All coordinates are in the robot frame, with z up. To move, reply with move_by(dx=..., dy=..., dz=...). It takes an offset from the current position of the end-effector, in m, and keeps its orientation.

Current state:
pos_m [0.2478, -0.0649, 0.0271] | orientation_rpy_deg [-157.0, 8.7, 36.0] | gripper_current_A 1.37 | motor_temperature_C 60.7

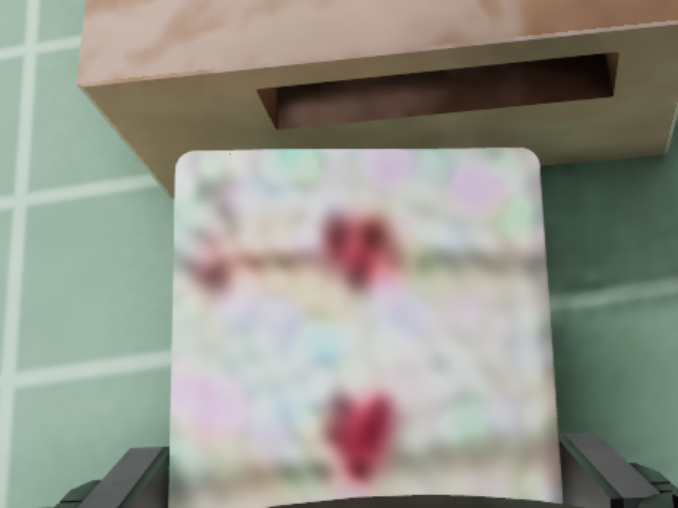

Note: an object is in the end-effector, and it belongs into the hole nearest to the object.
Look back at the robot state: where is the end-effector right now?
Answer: [0.2478, -0.0649, 0.0271]
